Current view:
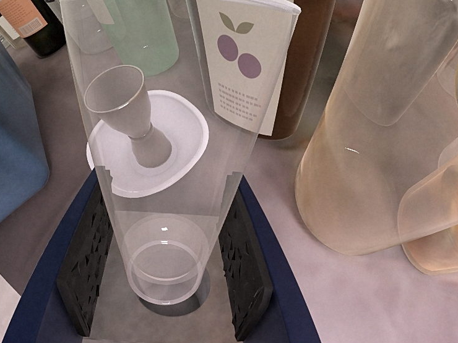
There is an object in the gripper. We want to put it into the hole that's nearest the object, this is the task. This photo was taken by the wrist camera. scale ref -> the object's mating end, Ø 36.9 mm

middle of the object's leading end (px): (164, 271)
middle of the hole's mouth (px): (172, 280)
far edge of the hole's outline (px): (174, 248)
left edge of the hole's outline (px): (133, 276)
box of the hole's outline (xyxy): [133, 248, 210, 316]
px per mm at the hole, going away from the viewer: 1.7
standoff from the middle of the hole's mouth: 13 mm
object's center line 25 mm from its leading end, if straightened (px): (166, 236)
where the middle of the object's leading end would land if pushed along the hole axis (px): (163, 285)
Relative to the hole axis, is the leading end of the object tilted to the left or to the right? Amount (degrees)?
1° right
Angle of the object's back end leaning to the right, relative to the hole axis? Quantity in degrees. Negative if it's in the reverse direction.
-1
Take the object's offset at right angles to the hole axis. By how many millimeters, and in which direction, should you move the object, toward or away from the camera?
3 mm away from the camera
